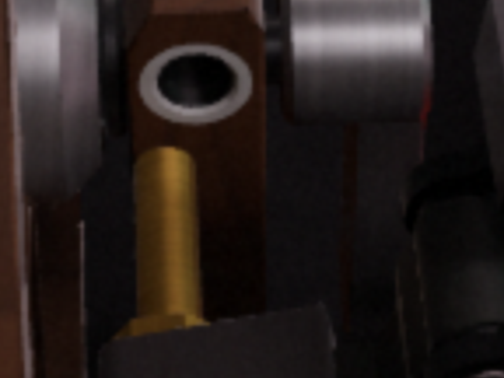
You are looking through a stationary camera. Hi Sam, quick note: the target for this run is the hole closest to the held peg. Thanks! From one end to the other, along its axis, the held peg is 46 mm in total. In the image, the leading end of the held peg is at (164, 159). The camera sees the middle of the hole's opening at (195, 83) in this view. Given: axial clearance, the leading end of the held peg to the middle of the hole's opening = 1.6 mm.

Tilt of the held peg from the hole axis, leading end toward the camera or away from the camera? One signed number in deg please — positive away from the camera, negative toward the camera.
-1
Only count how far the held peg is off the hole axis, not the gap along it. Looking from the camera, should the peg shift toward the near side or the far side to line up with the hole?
Near side
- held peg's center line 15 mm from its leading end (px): (169, 302)
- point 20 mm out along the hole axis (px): (203, 273)
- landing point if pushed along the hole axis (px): (164, 145)
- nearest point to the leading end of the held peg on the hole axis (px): (196, 97)
